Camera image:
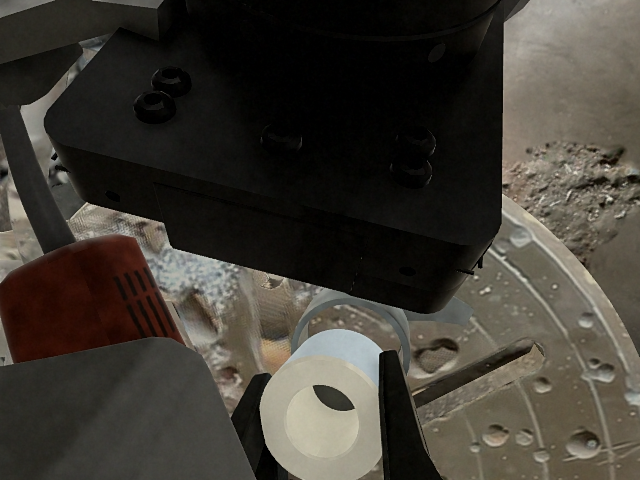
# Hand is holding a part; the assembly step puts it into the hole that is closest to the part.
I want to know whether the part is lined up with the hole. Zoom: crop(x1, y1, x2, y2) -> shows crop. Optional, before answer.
crop(210, 200, 490, 480)
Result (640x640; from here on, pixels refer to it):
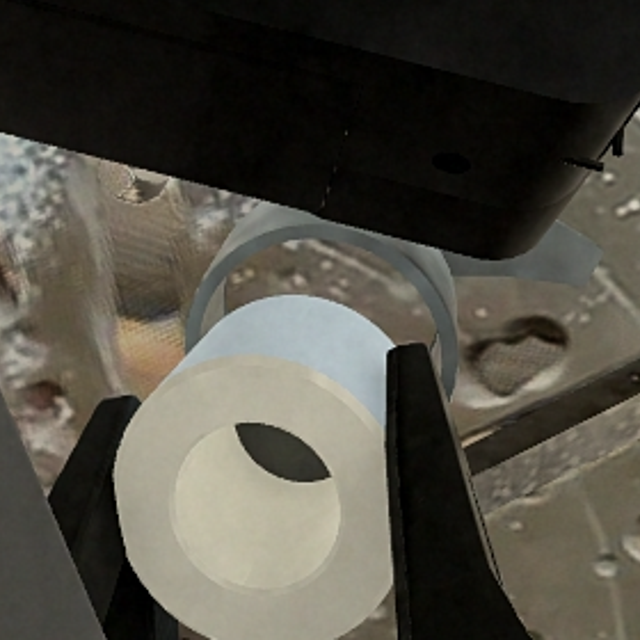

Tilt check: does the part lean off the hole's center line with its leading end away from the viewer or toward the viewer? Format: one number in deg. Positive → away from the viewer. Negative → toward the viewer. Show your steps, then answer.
If it were straight, the part would be seen about 27° from end-on
It's seen about 21° from end-on
Its back end leans 27 - 21 = 6° toward the viewer, so its leading end points away from the viewer
So: 6

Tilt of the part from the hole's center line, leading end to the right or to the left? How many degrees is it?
Right, 4°

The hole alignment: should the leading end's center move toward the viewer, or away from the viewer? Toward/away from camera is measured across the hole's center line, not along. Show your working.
Leading end at x=300, y=412, hole at x=318, y=356
Gap along the axis ≈ 3.5 mm
Pushed straight in, it lands at x=303, y=401
Its miss has a component of 48.2 px away from the viewer
Scale that way ≈ 6.44 px/mm
Offset = 48.2 / 6.44 = 7.5 mm
So: Toward
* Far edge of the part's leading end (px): x=271, y=525
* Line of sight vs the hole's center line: 24°
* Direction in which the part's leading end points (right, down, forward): [0.20, -0.04, 0.98]
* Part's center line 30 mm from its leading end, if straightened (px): x=270, y=531
